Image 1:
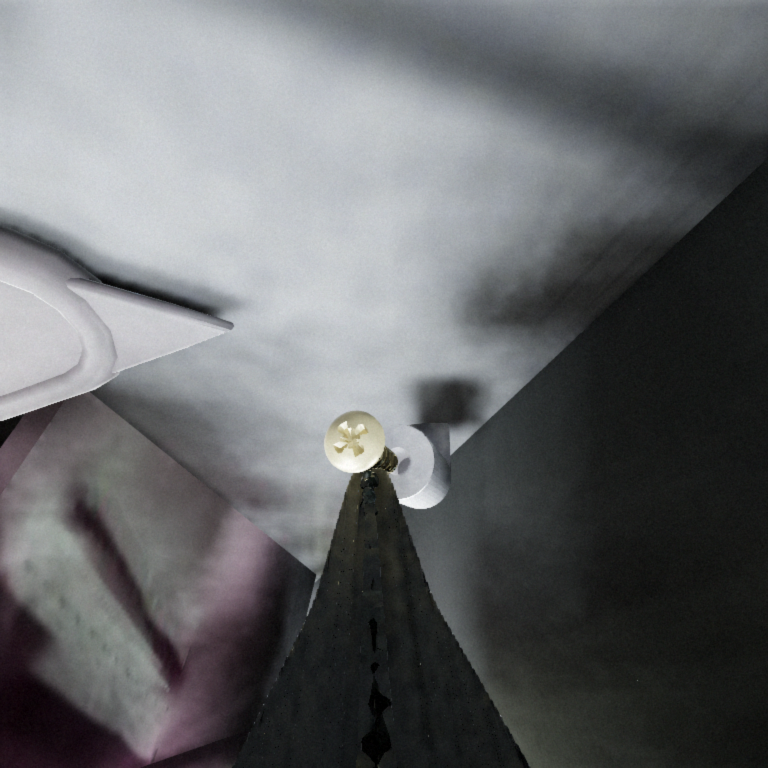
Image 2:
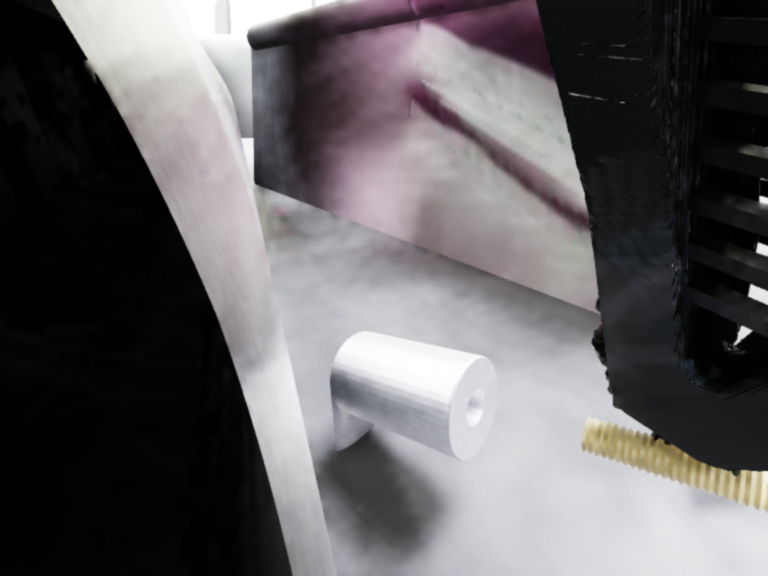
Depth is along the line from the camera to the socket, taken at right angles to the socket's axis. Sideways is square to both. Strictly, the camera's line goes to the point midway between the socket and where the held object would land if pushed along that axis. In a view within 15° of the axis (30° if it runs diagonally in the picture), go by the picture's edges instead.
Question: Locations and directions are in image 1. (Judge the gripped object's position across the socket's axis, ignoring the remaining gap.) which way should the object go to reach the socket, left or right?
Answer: left
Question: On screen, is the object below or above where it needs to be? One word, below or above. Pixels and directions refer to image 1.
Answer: below
